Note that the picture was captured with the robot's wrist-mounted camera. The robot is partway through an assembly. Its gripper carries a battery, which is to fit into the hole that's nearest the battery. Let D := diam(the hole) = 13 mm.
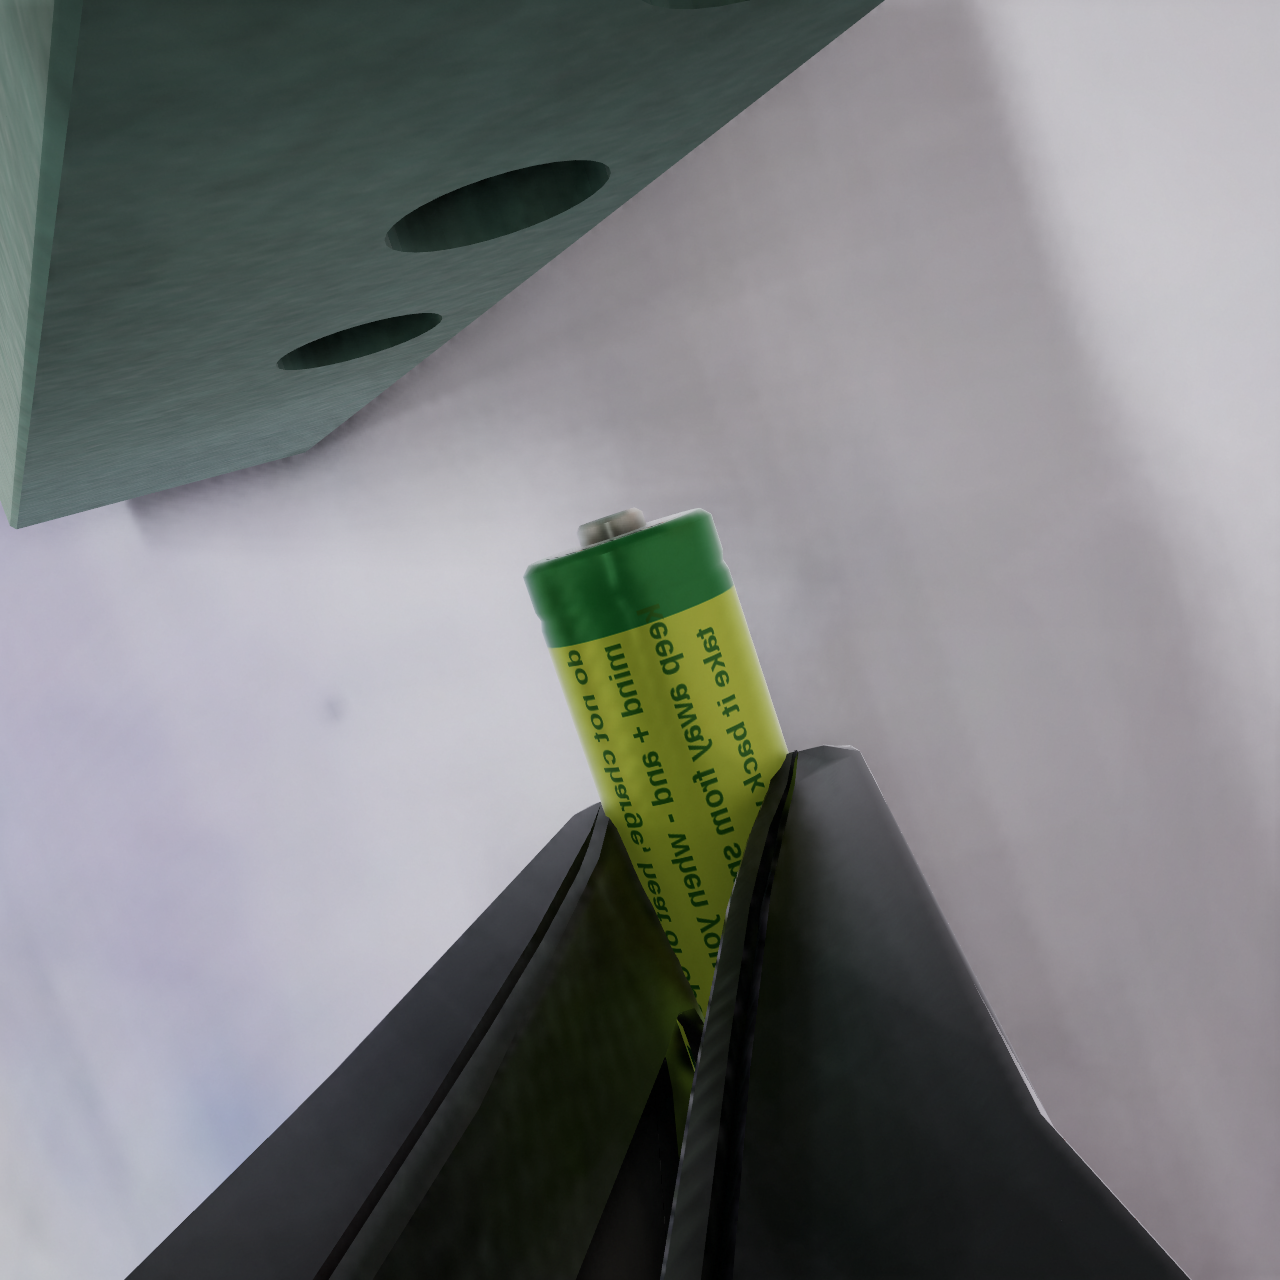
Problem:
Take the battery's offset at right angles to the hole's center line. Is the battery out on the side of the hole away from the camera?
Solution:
No
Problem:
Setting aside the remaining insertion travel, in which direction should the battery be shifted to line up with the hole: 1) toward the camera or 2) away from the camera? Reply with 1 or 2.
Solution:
2
